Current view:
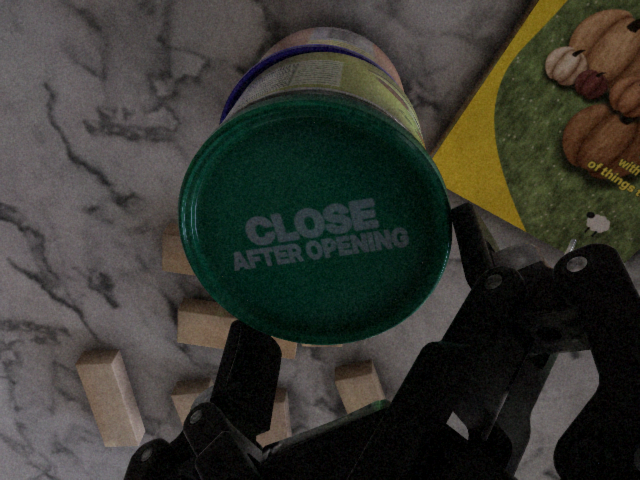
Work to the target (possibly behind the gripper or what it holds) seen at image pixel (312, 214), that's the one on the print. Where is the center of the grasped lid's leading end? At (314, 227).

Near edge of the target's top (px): (332, 89)
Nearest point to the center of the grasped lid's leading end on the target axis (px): (310, 228)
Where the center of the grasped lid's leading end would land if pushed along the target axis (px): (316, 213)
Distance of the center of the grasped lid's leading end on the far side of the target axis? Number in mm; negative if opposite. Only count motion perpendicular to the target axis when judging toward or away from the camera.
-0.6
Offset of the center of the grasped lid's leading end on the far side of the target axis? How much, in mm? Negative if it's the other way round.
-0.6
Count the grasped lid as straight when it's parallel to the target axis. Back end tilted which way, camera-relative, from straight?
Away from the camera.
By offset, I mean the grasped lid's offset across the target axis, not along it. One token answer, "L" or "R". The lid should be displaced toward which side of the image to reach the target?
L
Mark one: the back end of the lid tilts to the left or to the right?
left
